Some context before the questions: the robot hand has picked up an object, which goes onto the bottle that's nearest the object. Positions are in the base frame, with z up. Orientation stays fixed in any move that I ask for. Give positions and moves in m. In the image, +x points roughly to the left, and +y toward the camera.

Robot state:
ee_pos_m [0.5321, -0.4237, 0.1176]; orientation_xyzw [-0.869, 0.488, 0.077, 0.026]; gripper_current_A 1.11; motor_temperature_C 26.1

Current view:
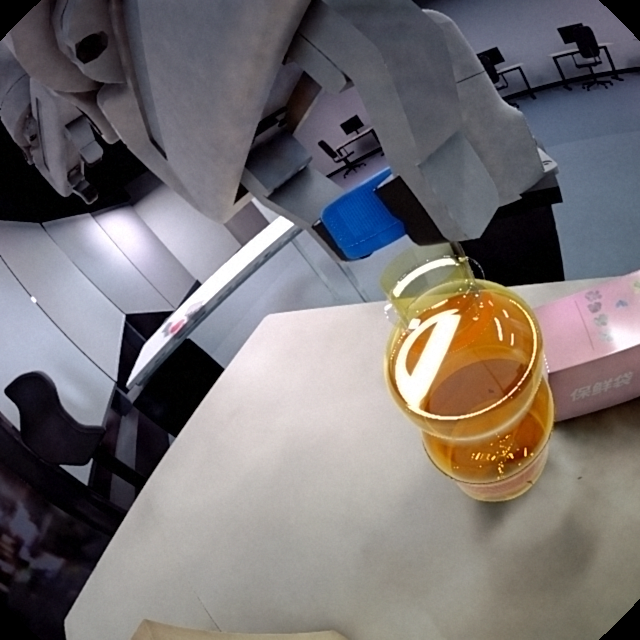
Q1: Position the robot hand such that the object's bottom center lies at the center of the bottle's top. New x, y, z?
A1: [0.5303, -0.4213, 0.1000]
